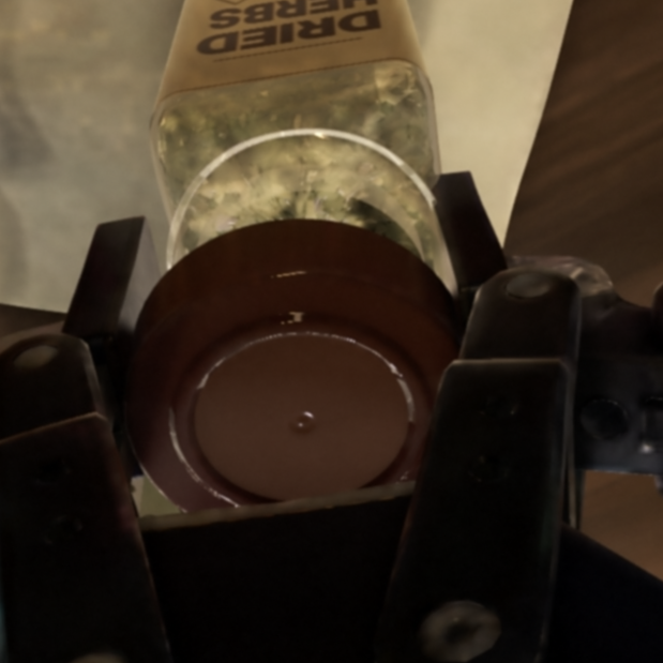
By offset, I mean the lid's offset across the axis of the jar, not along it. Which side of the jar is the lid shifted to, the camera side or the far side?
The far side, 7 mm.
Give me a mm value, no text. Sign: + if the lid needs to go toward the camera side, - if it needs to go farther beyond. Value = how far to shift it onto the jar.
7
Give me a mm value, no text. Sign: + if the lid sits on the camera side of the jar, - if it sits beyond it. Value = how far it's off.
-7
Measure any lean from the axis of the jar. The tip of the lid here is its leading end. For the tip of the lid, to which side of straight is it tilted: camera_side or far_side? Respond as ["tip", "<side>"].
["tip", "camera_side"]
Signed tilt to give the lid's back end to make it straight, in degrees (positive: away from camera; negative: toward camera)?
-2°
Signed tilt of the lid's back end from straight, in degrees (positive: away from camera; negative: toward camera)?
+2°
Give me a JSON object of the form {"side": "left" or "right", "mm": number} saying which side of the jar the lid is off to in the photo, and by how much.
{"side": "left", "mm": 1}
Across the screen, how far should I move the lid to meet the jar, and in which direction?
1 mm to the right
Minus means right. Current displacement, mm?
1 mm
